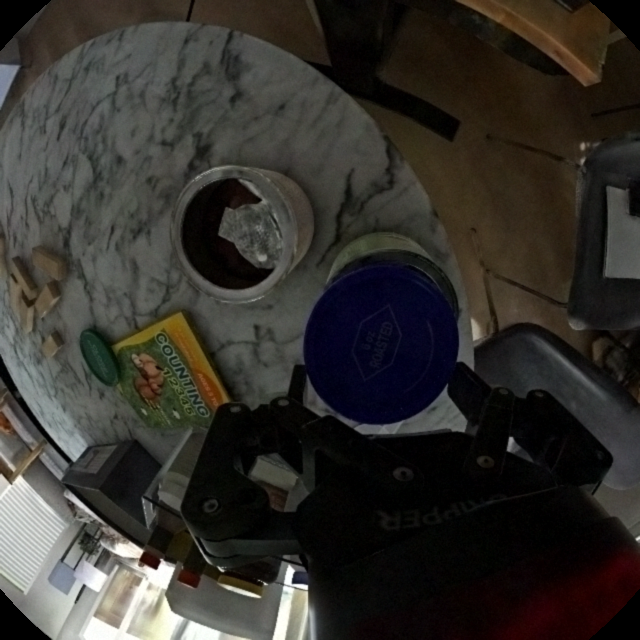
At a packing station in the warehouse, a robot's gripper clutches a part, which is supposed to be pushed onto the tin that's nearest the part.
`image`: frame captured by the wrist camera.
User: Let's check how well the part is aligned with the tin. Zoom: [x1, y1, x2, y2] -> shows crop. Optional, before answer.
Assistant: [220, 180, 500, 460]
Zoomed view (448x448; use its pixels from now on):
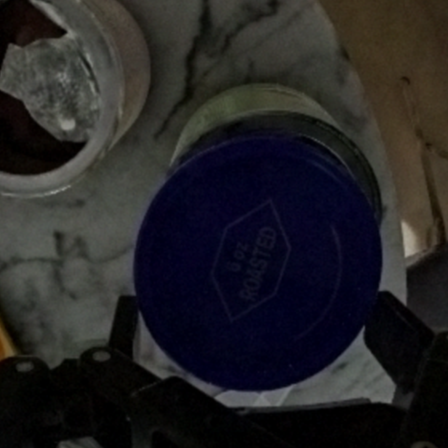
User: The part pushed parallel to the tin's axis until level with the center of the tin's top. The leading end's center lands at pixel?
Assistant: (259, 242)
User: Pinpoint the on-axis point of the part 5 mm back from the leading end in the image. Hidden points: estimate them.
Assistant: (266, 269)
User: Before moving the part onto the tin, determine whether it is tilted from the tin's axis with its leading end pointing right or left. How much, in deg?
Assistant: 15° left
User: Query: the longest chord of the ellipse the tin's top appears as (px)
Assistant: 227
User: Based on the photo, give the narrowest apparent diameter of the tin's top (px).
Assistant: 207
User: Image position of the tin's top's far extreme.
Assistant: (281, 318)
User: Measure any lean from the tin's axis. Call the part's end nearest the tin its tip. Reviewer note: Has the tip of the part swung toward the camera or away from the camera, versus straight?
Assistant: The tip has swung 19° away from the camera.
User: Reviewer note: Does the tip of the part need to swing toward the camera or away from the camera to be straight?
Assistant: The tip needs to swing 19° toward the camera.
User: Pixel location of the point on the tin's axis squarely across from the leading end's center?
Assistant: (274, 248)
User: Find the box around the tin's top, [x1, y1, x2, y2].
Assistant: [156, 110, 382, 318]
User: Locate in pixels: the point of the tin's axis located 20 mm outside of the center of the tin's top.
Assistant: (275, 251)
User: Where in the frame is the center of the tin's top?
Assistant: (271, 225)
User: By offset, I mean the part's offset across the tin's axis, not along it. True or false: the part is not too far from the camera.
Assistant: False
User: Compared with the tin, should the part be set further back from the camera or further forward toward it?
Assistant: Further forward
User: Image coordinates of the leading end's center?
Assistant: (262, 266)
